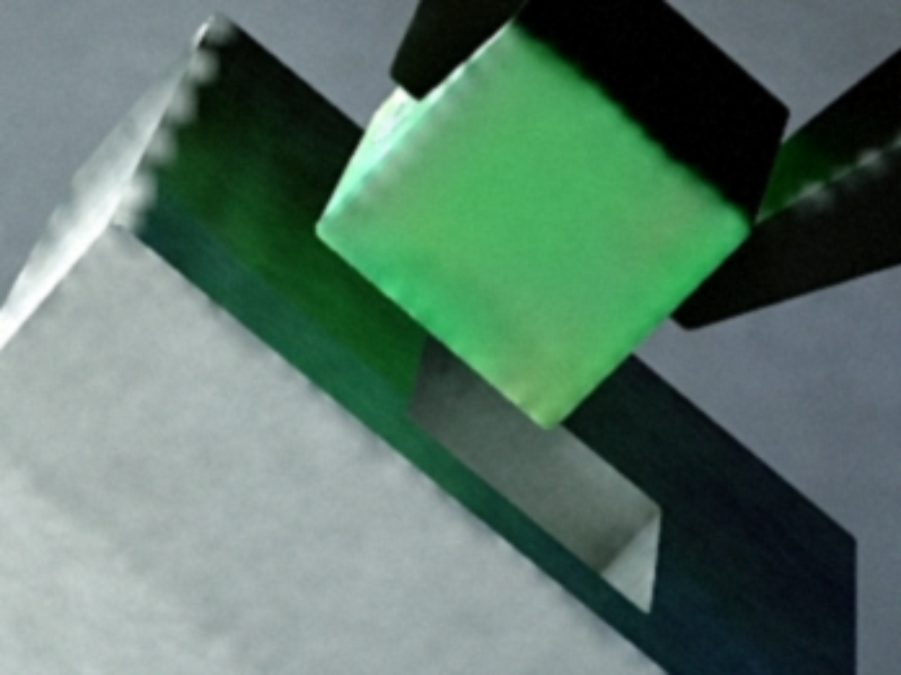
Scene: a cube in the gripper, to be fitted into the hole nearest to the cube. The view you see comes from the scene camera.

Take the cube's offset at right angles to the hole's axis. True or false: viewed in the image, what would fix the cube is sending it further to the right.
True

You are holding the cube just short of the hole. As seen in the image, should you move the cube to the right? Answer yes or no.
Yes

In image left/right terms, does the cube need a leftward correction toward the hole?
No

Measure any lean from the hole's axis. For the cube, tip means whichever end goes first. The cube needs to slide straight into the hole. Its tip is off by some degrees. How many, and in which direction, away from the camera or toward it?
9 degrees, away from the camera.

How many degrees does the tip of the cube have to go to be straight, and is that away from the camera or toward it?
9°, toward the camera

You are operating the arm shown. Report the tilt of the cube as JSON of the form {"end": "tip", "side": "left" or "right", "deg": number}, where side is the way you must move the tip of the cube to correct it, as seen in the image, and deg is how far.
{"end": "tip", "side": "right", "deg": 2}
